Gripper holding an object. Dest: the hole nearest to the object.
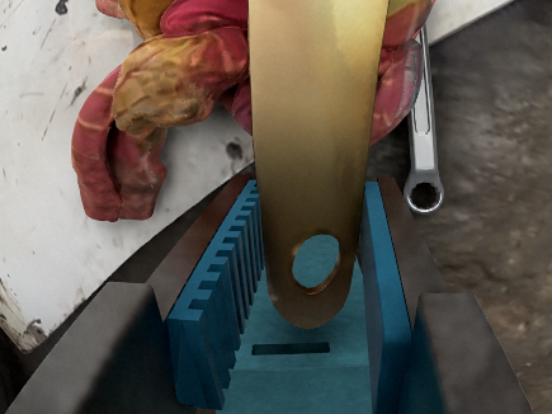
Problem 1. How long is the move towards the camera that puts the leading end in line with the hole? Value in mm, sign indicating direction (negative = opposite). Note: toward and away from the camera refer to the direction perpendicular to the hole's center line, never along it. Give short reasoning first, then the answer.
Leading end at (309, 326), hole at (290, 348)
Gap along the axis ≈ 9.0 mm
Pushed straight in, it lands at (310, 354)
Its miss has a component of 6.9 px towards the camera
Scale that way ≈ 2.52 px/mm
Offset = 6.9 / 2.52 = 2.7 mm
=> -2.7

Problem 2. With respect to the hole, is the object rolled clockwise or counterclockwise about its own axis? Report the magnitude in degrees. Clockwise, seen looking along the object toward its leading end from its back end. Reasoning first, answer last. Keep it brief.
Across its leading end, its midline runs from (293, 327) to (324, 325)
Matched to the hole, that would run from (293, 326) to (324, 325)
So it's rolled about 2° counterclockwise
=> counterclockwise, 2°

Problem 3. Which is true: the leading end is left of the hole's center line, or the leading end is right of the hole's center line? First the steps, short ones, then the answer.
Leading end at (309, 326), hole at (290, 348)
Gap along the axis ≈ 9.0 mm
Pushed straight in, it lands at (310, 354)
Its miss has a component of 19.0 px right
Scale that way ≈ 3.96 px/mm
Offset = 19.0 / 3.96 = 4.8 mm
=> right

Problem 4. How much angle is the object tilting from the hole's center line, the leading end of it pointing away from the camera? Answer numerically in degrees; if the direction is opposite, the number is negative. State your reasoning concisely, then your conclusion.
If it were straight, the object would be seen about 54° from end-on
It's seen about 52° from end-on
Its back end leans 54 - 52 = 2° towards the camera, so its leading end points away from the camera
=> 2
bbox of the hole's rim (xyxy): [251, 341, 330, 355]
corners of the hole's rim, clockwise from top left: (252, 344), (328, 341), (330, 352), (251, 355)
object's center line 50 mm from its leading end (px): (309, 107)
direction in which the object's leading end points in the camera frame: [-0.04, 0.90, 0.44]
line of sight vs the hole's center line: 51°
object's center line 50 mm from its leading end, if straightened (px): (306, 106)
